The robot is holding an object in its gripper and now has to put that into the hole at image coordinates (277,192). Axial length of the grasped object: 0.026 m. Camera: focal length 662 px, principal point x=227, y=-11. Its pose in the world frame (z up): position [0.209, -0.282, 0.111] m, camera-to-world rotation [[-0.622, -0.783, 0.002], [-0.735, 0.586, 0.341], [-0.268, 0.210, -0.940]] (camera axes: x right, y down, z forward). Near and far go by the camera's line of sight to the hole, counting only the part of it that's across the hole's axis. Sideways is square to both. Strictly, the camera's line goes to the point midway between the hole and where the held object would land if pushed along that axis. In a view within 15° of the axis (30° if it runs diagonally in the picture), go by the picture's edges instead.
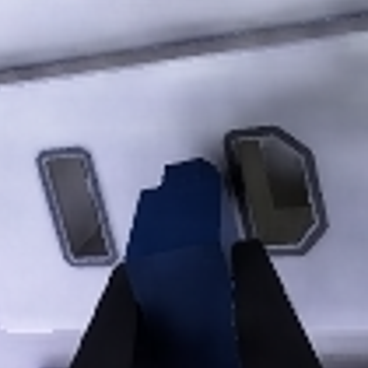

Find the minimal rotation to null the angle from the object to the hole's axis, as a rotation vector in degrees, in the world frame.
[-11, 11, 0]

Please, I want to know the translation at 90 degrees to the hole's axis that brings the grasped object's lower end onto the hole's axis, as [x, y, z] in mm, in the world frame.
[-5.8, -10.5, 0.0]

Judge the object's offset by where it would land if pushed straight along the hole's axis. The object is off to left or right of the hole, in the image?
Left

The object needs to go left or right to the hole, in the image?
Right

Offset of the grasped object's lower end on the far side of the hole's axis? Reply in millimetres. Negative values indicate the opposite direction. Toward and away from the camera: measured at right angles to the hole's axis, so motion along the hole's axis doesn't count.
6.8

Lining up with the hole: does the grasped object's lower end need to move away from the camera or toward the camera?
Toward

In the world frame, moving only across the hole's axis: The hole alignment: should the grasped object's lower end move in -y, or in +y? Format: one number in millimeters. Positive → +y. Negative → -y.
-10.5

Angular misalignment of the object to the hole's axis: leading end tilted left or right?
Left

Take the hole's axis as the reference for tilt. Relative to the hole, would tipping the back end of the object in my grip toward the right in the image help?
No
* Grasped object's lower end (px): x=202, y=204
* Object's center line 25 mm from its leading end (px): x=194, y=315
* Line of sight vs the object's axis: 32°
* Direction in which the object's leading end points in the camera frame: [0.00, -0.24, 0.97]
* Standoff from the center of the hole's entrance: 2.9 mm
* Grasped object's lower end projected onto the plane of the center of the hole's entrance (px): x=207, y=195
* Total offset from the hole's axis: 12.0 mm
